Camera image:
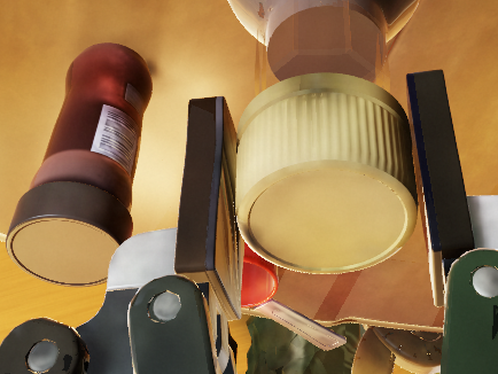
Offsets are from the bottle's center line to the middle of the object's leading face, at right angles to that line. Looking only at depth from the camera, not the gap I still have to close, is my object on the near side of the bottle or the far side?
It's on the far side.
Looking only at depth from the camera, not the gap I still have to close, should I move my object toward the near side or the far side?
Toward the near side.
